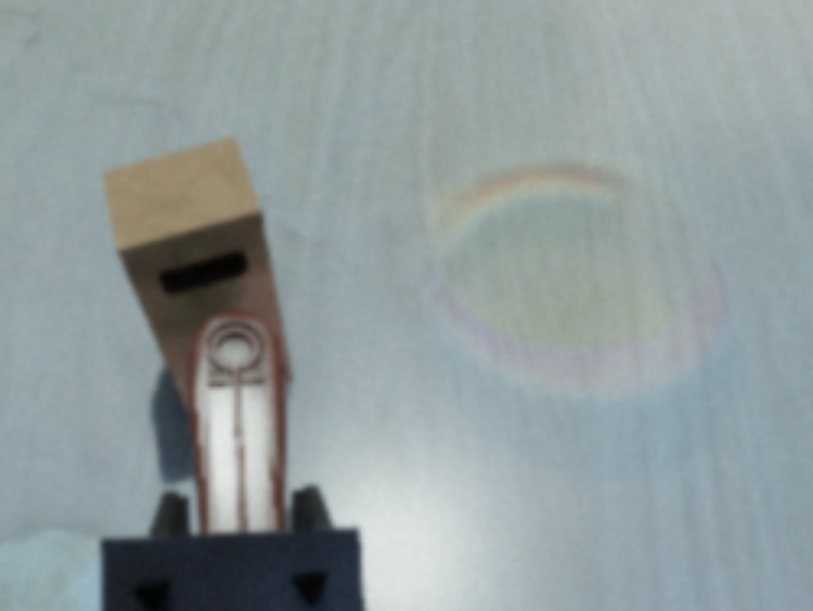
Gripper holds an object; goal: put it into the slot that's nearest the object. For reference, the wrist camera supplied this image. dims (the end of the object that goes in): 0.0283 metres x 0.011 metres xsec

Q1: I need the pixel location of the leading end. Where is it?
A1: [233, 316]

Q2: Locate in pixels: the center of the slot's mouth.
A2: [204, 273]

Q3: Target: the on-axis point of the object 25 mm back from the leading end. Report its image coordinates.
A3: [236, 386]

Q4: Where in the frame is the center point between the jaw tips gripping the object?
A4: [243, 541]

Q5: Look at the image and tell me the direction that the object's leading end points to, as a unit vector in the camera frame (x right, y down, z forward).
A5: [-0.06, -0.86, 0.50]

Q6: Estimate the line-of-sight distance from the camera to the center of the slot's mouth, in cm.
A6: 24.5 cm

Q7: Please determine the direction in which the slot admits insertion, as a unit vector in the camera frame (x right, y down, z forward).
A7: [-0.24, -0.78, 0.57]

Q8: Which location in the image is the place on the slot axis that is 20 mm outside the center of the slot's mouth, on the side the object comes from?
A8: [216, 318]

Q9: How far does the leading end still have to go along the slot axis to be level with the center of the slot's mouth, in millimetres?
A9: 21 mm

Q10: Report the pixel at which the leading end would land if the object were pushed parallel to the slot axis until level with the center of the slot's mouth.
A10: [220, 270]

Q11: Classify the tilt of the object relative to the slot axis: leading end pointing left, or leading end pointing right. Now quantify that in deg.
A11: 11° right

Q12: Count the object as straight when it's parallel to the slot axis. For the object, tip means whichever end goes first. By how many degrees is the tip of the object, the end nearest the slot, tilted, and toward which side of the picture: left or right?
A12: 11° to the right

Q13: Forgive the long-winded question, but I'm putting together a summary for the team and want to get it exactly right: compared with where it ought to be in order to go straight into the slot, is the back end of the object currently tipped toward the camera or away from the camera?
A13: Away

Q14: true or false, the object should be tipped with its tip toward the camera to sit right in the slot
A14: false

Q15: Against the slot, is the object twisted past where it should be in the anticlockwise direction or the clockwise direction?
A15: clockwise
